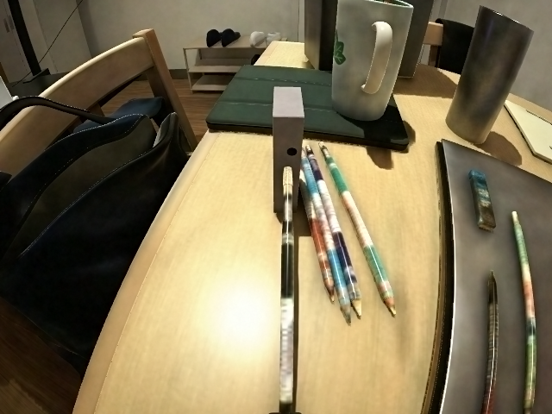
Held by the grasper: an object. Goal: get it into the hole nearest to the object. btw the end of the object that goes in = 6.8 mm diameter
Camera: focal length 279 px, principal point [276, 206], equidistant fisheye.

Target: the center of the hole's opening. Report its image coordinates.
[291, 151]
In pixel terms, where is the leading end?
[287, 168]
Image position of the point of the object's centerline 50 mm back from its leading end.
[287, 233]
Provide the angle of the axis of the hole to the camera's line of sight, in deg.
39.1 degrees
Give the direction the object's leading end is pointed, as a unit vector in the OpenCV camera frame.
[0.02, -0.89, 0.45]
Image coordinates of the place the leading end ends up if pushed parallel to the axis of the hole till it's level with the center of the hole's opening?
[287, 161]
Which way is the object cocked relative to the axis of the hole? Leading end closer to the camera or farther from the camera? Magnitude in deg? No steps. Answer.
Closer, 12.9 degrees
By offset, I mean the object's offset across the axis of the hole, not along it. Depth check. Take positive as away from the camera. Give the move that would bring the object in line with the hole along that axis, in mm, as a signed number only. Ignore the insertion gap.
-9
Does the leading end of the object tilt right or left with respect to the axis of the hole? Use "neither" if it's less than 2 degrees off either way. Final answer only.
neither
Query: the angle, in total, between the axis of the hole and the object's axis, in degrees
13.0 degrees
